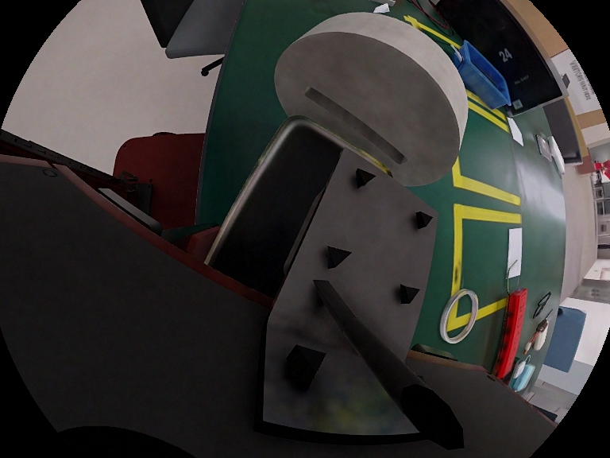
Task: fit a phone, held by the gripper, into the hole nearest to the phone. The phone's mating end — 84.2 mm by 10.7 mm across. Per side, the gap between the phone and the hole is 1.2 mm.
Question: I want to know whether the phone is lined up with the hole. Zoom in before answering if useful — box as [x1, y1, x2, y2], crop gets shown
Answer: [170, 30, 500, 360]
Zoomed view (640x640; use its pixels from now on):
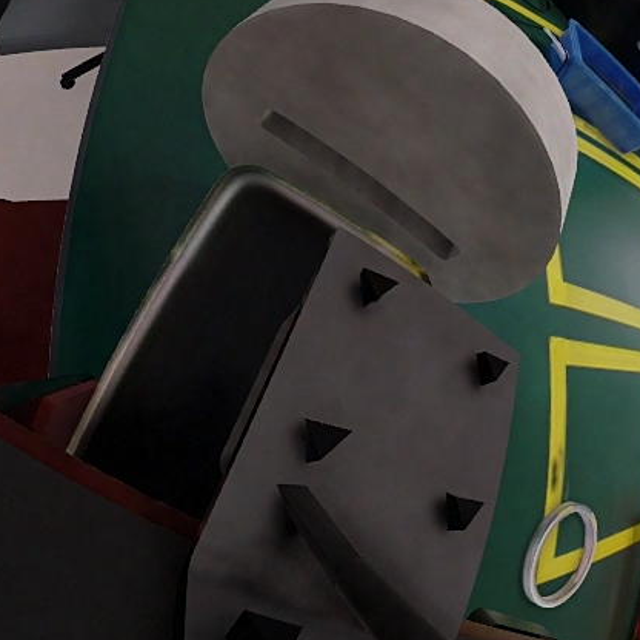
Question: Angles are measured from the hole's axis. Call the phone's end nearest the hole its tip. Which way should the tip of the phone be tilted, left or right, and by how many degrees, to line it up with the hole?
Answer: Right, 5 degrees
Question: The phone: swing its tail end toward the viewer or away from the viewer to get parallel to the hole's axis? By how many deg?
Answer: 1 deg away
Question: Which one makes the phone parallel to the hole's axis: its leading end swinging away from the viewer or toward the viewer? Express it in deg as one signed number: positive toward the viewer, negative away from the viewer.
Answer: 1
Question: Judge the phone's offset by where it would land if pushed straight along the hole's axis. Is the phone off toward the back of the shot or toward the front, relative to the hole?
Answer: Toward the back
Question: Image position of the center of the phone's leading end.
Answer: (341, 219)
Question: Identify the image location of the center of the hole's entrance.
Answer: (363, 183)
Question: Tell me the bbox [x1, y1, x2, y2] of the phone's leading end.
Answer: [247, 159, 430, 277]
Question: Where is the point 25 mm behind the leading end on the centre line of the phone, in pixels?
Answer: (311, 277)
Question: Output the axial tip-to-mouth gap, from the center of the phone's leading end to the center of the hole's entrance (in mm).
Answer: 17
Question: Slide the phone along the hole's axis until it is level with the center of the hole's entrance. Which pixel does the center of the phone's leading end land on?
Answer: (362, 187)
